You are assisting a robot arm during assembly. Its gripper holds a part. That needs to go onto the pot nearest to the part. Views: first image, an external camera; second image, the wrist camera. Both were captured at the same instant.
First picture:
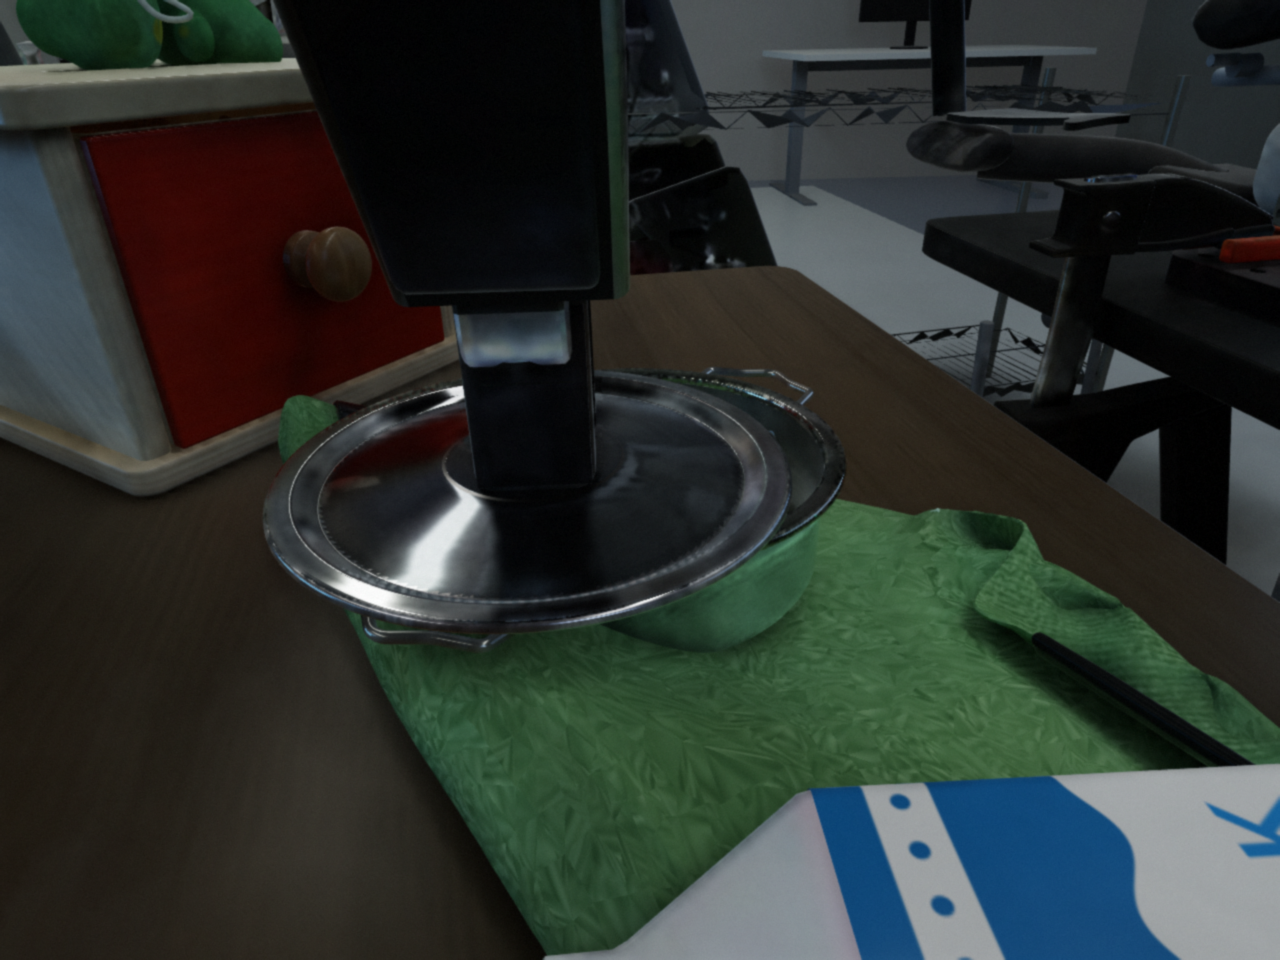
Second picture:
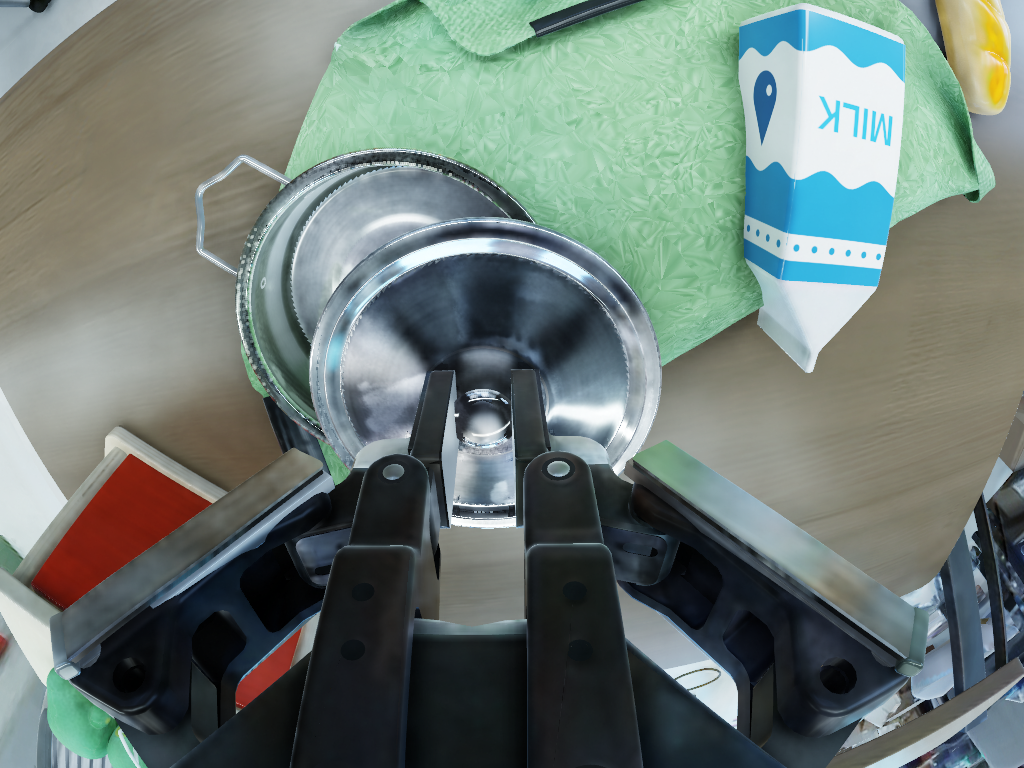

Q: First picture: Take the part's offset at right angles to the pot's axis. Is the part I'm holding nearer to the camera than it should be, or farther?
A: It's nearer than it should be.
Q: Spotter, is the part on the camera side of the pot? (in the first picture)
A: Yes
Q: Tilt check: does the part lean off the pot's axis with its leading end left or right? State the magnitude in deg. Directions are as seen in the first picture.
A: 0°
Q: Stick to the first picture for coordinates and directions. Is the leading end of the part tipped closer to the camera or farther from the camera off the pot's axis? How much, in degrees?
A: farther, 1°
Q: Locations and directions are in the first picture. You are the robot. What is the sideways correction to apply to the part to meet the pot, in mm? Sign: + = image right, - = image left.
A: +19.7 mm
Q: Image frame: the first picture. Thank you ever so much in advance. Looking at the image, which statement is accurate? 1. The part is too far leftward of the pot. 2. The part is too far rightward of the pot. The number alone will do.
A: 1
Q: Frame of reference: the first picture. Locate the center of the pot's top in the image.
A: x=627, y=444
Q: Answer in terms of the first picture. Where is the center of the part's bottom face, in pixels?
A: x=535, y=475
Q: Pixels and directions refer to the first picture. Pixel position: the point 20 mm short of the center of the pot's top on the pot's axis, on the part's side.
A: x=625, y=361
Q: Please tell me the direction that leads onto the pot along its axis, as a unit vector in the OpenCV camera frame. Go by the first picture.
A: [0.02, 0.88, 0.48]
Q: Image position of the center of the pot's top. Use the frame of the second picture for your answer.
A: x=390, y=327
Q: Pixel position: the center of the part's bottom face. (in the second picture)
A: x=484, y=396
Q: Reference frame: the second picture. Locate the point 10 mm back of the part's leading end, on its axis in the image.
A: x=483, y=416
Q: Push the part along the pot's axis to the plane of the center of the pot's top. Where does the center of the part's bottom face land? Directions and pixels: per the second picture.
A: x=485, y=385
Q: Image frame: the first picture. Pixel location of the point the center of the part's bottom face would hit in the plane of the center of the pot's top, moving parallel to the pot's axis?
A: x=538, y=504
